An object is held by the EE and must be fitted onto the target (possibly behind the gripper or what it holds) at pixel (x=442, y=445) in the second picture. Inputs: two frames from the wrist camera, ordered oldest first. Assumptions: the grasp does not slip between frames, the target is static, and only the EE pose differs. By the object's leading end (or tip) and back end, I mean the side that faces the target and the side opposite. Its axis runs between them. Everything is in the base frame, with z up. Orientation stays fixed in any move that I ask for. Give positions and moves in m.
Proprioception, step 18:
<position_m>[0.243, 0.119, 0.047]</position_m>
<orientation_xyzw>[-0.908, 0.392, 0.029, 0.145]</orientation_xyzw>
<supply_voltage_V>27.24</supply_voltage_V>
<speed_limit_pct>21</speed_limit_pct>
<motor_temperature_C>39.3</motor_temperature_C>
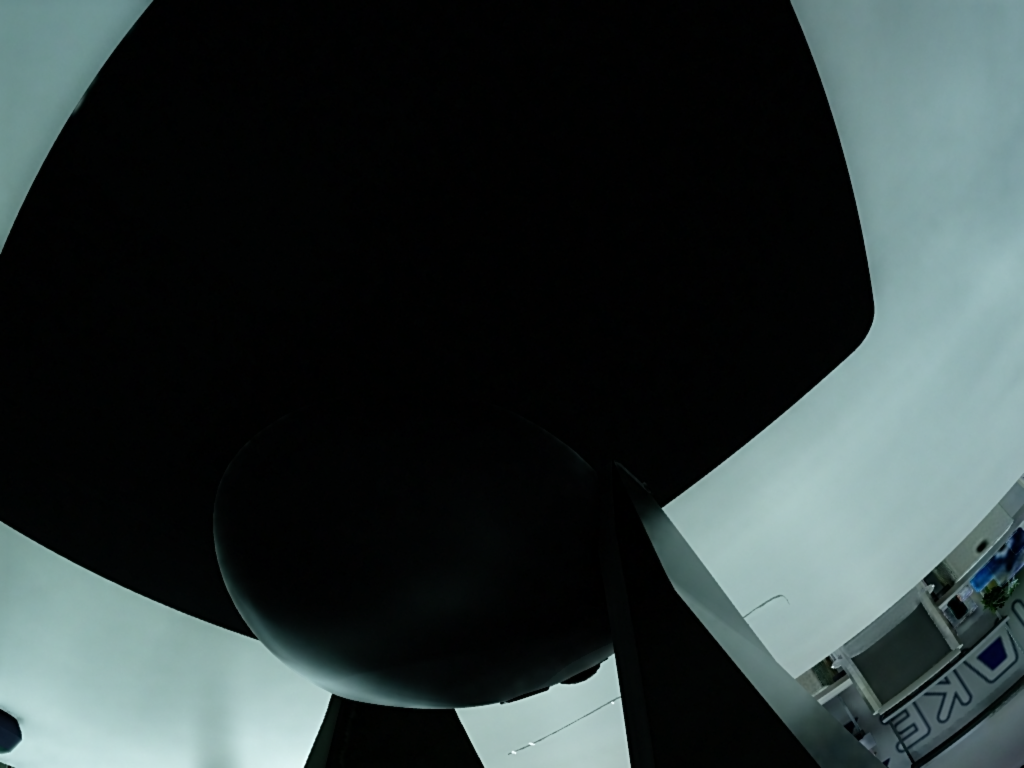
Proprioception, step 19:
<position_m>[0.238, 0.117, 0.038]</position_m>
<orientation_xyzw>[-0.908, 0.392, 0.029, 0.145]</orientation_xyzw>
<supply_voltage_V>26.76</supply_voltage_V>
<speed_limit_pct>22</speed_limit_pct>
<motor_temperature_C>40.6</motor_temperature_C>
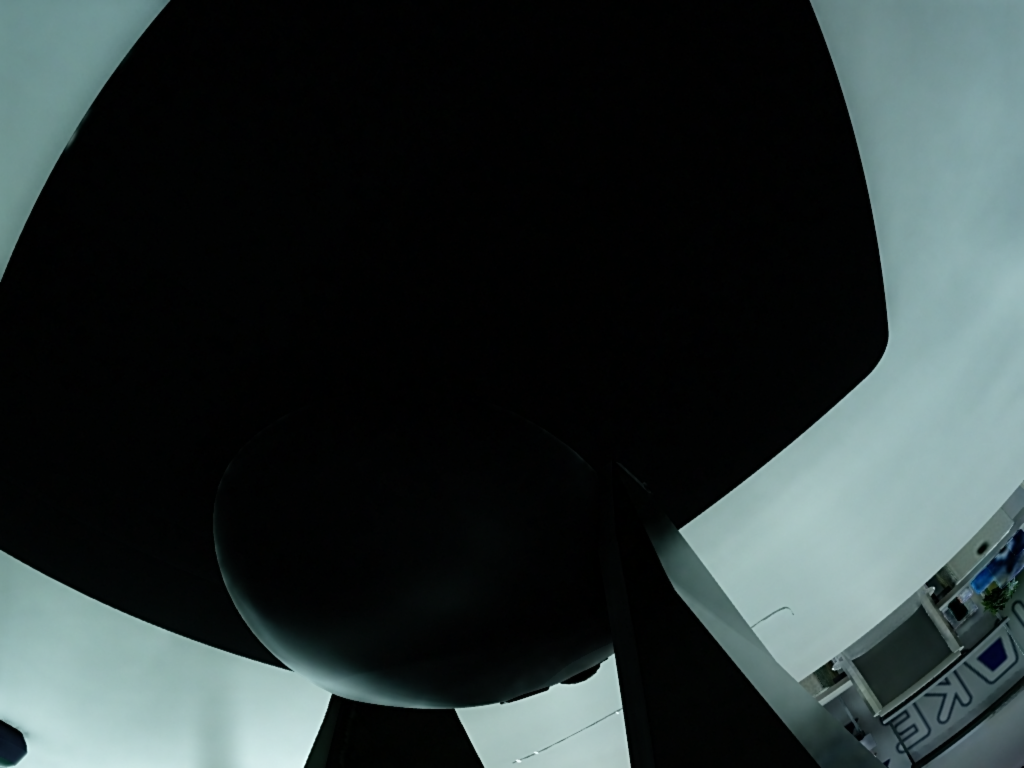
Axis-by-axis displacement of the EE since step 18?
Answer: [-0.005, -0.002, -0.009]
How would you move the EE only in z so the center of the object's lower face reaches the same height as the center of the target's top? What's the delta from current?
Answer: [0.000, 0.000, -0.025]
